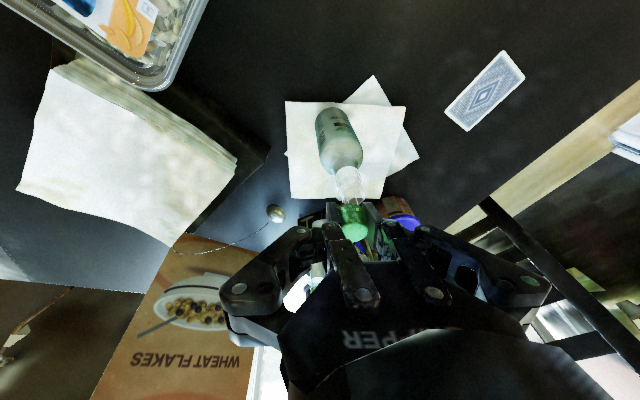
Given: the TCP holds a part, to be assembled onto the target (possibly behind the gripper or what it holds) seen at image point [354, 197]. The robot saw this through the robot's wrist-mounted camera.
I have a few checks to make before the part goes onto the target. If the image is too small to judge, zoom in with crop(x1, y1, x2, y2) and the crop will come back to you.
crop(290, 150, 390, 250)
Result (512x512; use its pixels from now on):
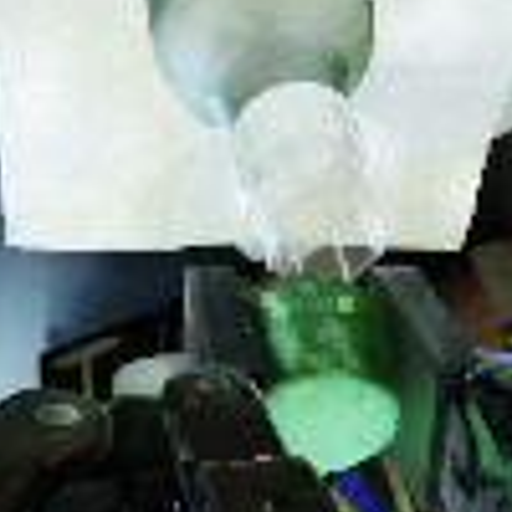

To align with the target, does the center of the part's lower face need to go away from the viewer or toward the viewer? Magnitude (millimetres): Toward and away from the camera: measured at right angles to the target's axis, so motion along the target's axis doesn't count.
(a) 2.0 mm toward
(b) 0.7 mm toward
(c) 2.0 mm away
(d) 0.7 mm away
a

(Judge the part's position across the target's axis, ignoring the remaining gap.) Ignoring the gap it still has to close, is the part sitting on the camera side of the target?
No

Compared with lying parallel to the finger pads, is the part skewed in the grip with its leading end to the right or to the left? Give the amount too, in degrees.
left, 1°

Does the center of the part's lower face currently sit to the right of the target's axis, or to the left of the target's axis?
left

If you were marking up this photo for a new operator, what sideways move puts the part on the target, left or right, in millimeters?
Right, 8.2 mm

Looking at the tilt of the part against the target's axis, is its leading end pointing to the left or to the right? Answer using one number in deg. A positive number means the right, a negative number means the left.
1
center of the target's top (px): [328, 243]
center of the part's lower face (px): [298, 329]
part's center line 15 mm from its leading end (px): [315, 401]
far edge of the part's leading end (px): [313, 379]
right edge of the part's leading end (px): [376, 309]
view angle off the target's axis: 44°
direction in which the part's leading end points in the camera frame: [-0.06, -0.66, 0.75]
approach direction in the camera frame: [-0.08, -0.67, 0.74]
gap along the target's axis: 15.1 mm
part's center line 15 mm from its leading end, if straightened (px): [316, 402]
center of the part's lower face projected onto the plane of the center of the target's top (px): [282, 265]
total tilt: 1°
